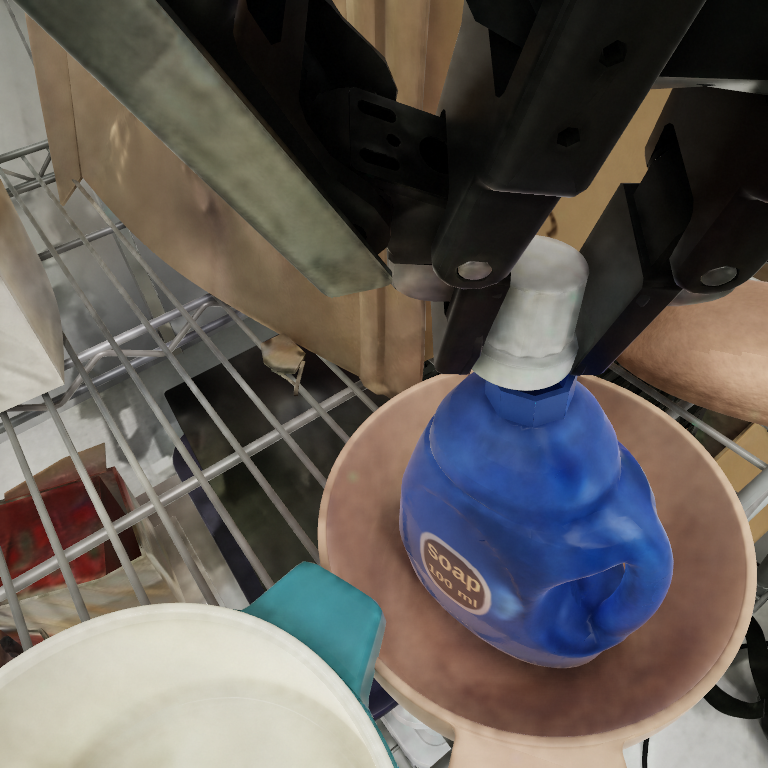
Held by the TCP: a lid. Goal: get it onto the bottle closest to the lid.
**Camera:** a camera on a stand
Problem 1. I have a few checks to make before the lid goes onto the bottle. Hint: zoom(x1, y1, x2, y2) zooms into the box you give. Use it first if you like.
zoom(380, 200, 620, 440)
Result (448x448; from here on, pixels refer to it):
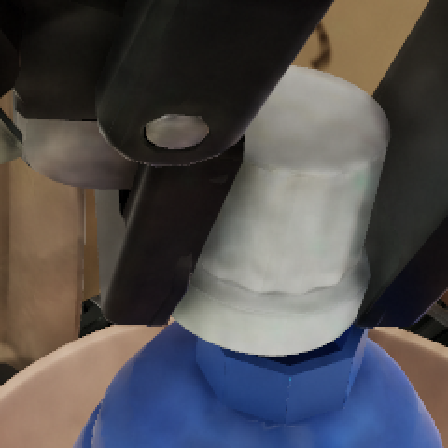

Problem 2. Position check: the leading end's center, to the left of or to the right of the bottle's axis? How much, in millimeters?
3.6 mm left

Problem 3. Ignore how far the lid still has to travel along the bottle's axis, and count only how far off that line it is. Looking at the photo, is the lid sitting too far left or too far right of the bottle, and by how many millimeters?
Too far left, 3.6 mm

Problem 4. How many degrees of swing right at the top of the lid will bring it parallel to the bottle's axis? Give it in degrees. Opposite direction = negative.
-5

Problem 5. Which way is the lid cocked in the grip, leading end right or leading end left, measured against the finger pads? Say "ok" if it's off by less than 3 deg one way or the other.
ok

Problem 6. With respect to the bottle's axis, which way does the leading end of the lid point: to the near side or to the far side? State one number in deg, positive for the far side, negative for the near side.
-3

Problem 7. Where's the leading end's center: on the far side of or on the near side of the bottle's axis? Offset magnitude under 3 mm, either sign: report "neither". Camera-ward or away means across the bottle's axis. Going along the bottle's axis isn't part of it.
neither

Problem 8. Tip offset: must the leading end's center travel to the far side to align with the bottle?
no

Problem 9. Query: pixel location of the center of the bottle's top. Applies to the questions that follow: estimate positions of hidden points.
(284,312)

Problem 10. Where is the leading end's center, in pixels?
(255,282)

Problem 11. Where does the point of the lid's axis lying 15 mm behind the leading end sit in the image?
(279,178)

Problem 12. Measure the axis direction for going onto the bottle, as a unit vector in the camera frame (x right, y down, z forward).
[0.08, 0.68, 0.72]

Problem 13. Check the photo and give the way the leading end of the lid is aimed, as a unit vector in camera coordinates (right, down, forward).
[-0.02, 0.71, 0.71]

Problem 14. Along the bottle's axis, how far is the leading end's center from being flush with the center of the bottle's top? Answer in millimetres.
2.5 mm

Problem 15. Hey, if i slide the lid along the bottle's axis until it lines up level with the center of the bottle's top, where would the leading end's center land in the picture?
(254,297)

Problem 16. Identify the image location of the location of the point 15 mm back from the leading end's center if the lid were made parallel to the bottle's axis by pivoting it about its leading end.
(266,181)

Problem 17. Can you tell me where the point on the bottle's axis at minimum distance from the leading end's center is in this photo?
(286,297)
